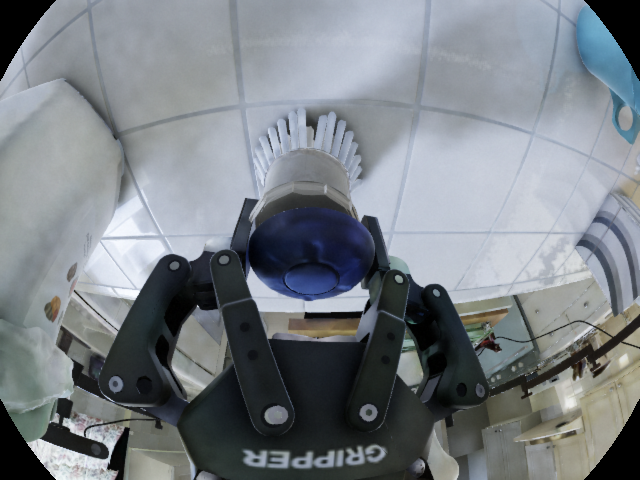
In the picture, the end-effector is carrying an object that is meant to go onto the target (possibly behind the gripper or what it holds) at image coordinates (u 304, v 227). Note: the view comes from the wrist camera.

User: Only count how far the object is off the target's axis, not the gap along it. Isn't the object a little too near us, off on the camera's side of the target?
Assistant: No
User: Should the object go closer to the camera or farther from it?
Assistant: Closer
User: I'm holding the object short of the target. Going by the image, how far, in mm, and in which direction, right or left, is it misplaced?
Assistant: 3.5 mm, right
